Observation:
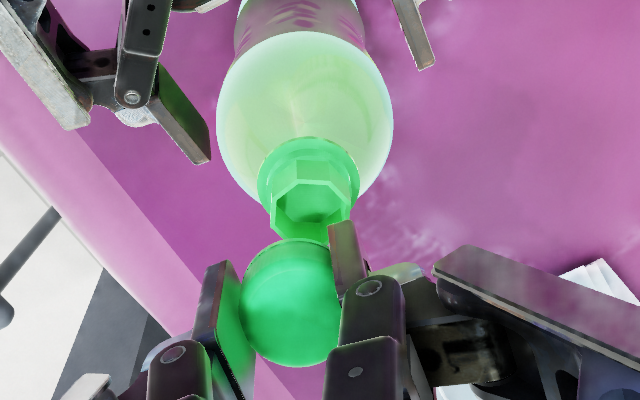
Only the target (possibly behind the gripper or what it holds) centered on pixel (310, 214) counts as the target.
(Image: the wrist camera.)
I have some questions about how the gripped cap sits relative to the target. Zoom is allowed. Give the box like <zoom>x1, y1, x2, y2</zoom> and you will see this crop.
<zoom>190, 70, 480, 360</zoom>
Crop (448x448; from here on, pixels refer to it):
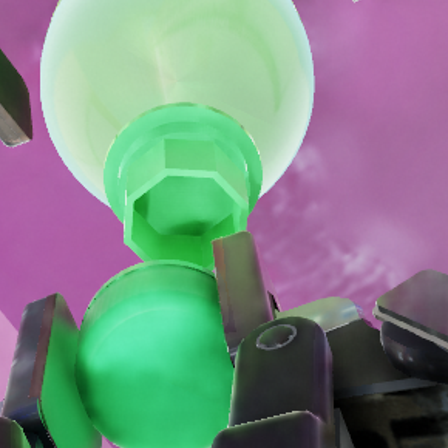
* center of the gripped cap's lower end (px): (166, 341)
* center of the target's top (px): (185, 223)
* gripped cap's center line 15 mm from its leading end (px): (166, 377)
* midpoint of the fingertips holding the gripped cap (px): (157, 313)
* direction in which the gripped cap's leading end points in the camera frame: [-0.03, -0.26, 0.96]
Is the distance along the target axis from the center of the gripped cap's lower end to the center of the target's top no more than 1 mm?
no
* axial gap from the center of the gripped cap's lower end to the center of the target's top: 24.7 mm
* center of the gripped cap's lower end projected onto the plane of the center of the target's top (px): (164, 262)
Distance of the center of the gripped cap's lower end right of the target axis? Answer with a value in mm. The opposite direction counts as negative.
-4.3
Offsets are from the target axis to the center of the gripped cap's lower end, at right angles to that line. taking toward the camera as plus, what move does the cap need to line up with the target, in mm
+8.6 mm
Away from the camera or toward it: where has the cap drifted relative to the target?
Away from it
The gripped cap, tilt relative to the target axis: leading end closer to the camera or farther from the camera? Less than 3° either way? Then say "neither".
farther
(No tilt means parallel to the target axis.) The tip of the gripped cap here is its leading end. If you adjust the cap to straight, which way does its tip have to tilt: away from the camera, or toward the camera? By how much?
Toward the camera, 14 degrees
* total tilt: 14°
